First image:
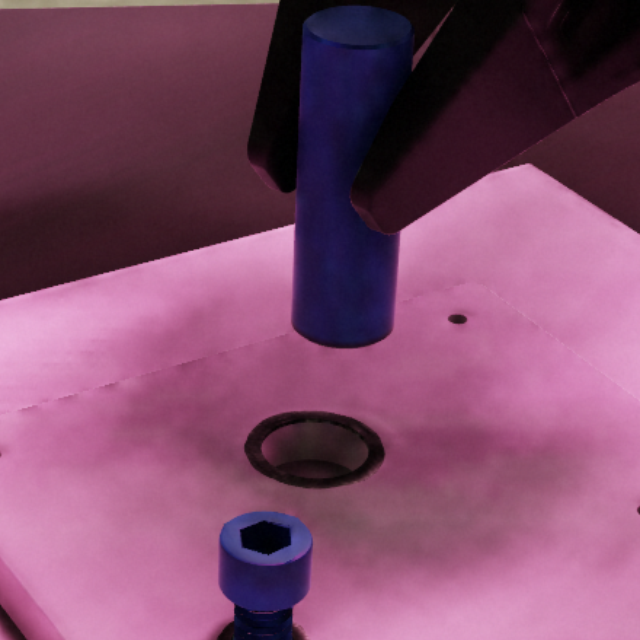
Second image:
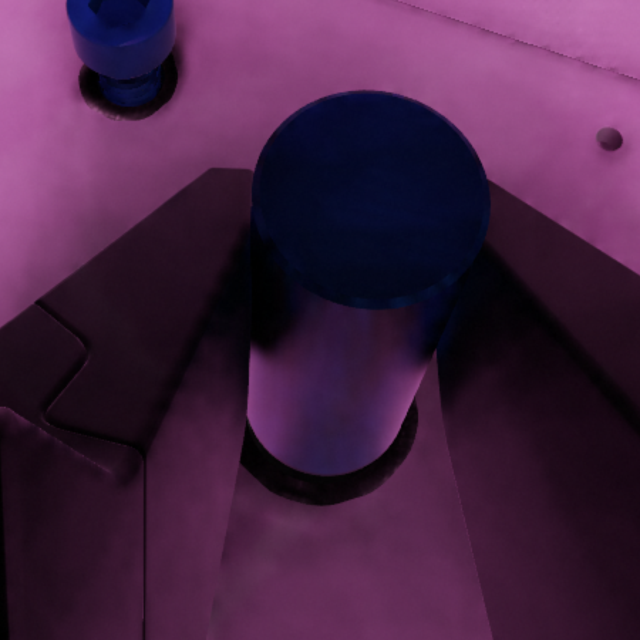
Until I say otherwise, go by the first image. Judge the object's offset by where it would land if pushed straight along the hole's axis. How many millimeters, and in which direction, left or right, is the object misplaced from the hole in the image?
3 mm, right
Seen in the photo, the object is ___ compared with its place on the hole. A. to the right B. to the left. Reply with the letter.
A
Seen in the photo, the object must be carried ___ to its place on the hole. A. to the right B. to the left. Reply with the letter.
B
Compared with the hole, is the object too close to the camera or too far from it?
Too far
